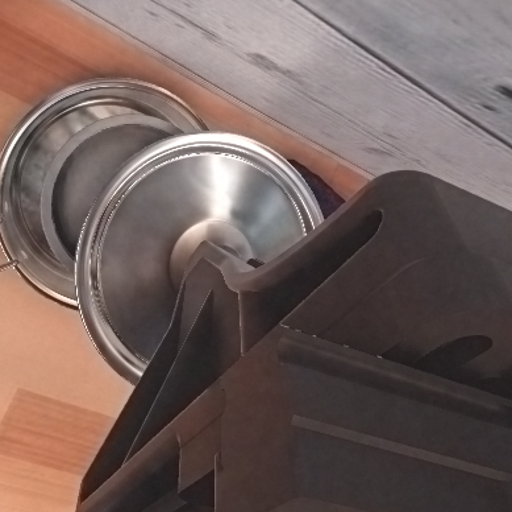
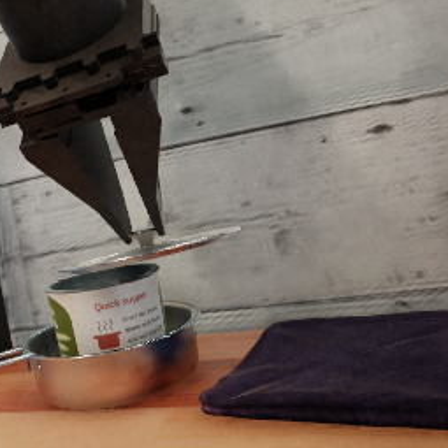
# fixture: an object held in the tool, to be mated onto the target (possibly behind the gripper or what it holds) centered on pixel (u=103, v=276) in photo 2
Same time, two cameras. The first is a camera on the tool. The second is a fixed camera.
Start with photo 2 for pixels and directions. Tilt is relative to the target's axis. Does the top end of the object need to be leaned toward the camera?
Yes
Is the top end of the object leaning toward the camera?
No
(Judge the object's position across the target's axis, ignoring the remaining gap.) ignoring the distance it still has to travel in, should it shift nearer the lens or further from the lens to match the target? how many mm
further from the lens, 19 mm
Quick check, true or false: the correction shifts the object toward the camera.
False
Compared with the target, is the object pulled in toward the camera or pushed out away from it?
Pulled in
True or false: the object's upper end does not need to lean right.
false
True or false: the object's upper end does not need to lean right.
false
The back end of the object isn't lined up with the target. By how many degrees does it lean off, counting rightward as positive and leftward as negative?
-3°
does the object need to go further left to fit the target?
yes
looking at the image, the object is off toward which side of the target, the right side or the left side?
the right side
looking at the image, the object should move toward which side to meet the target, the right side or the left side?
the left side
